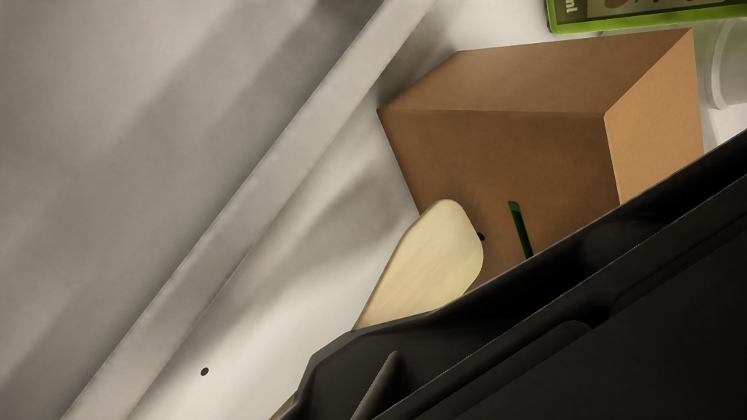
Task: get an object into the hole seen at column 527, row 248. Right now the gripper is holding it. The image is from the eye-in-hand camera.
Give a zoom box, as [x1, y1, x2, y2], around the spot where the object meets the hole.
[340, 80, 610, 350]
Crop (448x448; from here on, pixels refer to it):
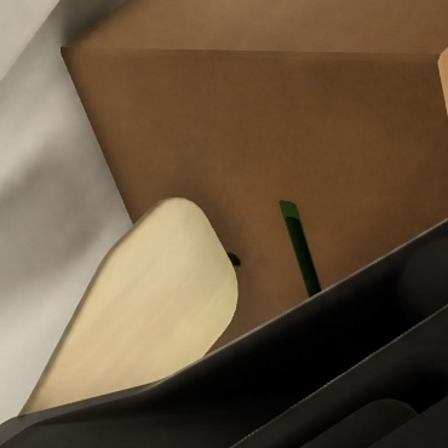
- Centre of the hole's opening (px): (311, 279)
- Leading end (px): (216, 239)
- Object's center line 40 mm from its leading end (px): (84, 384)
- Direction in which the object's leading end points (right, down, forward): [0.64, -0.58, 0.51]
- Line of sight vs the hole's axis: 56°
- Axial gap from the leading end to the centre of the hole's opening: 6.1 mm
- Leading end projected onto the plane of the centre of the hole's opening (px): (236, 220)
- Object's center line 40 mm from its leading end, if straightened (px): (70, 379)
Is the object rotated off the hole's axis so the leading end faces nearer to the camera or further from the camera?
Further
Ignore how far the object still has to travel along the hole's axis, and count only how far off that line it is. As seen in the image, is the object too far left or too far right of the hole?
Too far left
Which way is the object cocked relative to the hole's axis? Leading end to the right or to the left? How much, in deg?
Left, 3°
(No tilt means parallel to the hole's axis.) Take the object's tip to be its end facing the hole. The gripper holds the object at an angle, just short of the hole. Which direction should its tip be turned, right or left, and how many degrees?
Right, 3 degrees
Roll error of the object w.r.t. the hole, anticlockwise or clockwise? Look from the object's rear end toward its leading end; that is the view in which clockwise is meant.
Anticlockwise
